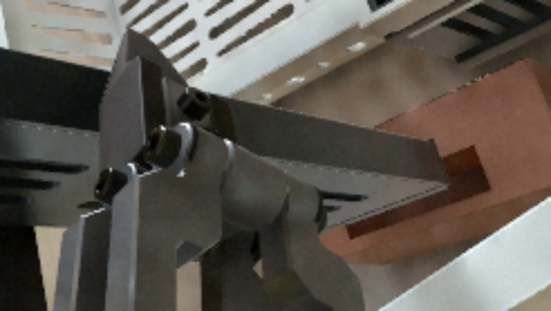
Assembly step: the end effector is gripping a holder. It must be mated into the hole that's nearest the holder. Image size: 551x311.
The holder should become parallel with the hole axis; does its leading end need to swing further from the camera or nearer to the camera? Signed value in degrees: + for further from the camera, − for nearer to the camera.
-0.9
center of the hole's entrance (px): [408, 195]
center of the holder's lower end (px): [392, 194]
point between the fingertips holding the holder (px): [68, 117]
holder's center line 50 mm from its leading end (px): [310, 185]
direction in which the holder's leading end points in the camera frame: [0.77, 0.10, 0.63]
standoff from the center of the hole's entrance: 16.6 mm
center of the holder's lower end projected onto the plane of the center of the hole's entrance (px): [415, 197]
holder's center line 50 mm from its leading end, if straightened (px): [308, 184]
